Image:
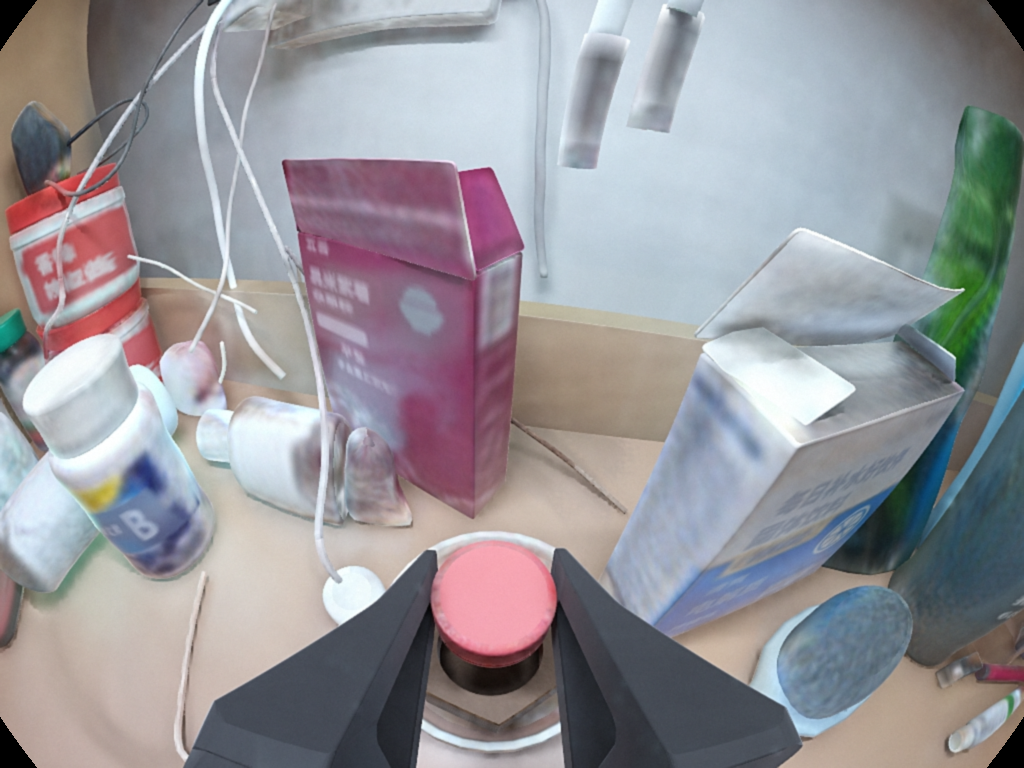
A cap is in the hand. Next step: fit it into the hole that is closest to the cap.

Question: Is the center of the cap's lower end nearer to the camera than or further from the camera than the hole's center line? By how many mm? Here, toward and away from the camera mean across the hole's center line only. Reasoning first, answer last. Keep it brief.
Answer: Bottom at [492, 613], hole at [490, 646]
Gap along the axis ≈ 27.7 mm
Pushed straight in, it lands at [490, 642]
Its miss has a component of 4.3 px further from the camera
Scale that way ≈ 2.7 px/mm
Offset = 4.3 / 2.7 = 1.6 mm
Answer: Further, 1.6 mm
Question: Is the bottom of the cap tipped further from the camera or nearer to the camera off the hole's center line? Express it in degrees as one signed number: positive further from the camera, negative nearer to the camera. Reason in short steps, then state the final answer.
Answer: If it were straight, the cap would be seen about 22° from end-on
It's seen about 16° from end-on
Its upper end leans 22 - 16 = 6° nearer to the camera, so its bottom points further from the camera
Answer: 6
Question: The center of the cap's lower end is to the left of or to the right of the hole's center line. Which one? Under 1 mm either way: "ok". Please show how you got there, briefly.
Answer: Bottom at [492, 613], hole at [490, 646]
Gap along the axis ≈ 27.7 mm
Pushed straight in, it lands at [490, 642]
Its miss has a component of 0.1 px to the right
Scale that way ≈ 3.02 px/mm
Offset = 0.1 / 3.02 = 0.0 mm
Answer: ok
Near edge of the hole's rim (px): [486, 695]
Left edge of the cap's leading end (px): [435, 607]
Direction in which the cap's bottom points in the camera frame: [-0.06, 0.73, 0.68]
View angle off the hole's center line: 17 deg
